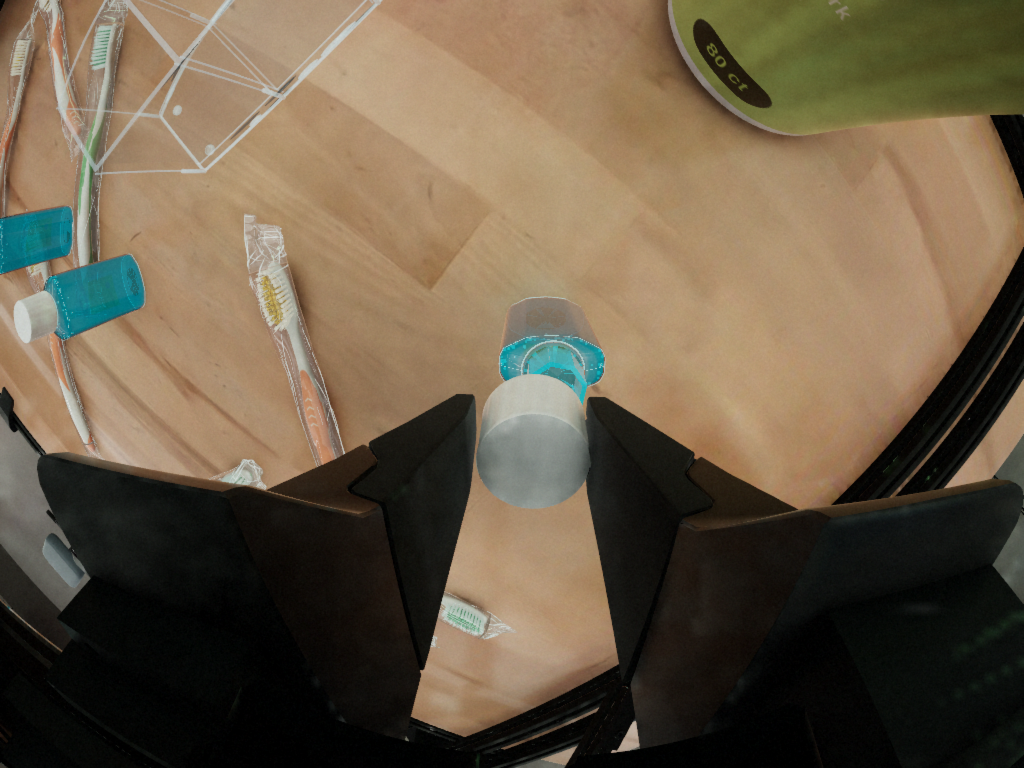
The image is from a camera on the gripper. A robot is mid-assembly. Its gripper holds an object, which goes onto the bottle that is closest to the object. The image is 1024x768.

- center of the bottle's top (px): [556, 391]
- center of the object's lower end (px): [533, 420]
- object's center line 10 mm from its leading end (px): [533, 443]
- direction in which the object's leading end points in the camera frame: [0.04, -0.38, 0.92]

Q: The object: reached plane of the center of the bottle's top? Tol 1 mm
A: no
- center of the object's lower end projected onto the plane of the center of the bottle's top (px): [532, 376]

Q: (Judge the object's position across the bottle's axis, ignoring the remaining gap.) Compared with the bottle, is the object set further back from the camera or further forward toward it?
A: Further forward

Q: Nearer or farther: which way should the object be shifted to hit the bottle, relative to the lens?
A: Farther

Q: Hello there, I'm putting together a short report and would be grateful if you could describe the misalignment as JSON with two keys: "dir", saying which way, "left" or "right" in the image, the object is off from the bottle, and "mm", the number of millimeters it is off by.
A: {"dir": "left", "mm": 6}

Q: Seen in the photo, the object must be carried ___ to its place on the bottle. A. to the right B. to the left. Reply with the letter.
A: A
